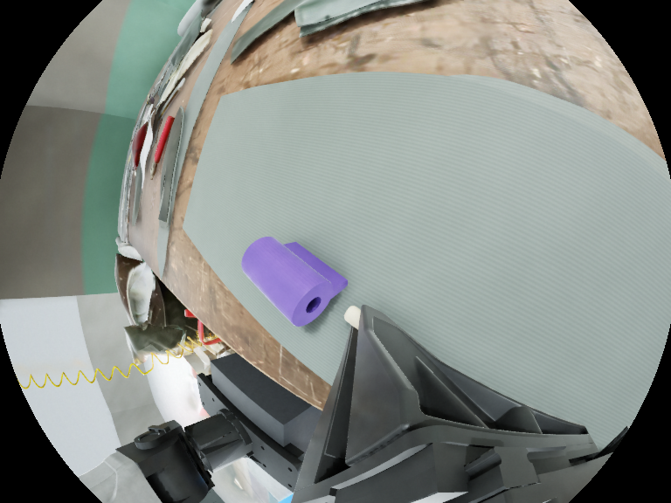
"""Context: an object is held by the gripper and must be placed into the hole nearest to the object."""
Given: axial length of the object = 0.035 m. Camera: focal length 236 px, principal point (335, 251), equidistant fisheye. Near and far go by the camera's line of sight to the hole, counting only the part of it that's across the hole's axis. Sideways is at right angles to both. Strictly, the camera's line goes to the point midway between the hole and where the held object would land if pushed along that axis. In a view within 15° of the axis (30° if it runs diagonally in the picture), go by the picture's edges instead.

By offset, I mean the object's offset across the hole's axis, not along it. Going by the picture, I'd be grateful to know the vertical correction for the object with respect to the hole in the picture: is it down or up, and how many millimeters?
Down, 8 mm

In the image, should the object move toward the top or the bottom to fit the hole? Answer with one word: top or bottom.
bottom

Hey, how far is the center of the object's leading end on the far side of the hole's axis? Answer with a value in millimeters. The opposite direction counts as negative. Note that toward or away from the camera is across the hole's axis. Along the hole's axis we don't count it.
5

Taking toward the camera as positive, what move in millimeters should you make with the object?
5 mm
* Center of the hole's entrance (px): (313, 305)
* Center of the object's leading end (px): (347, 310)
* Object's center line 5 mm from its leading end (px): (356, 317)
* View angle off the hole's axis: 65°
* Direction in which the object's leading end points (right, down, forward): [-0.73, -0.49, 0.47]
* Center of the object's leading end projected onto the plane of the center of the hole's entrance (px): (328, 295)
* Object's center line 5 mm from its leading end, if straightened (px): (355, 317)
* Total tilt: 1°
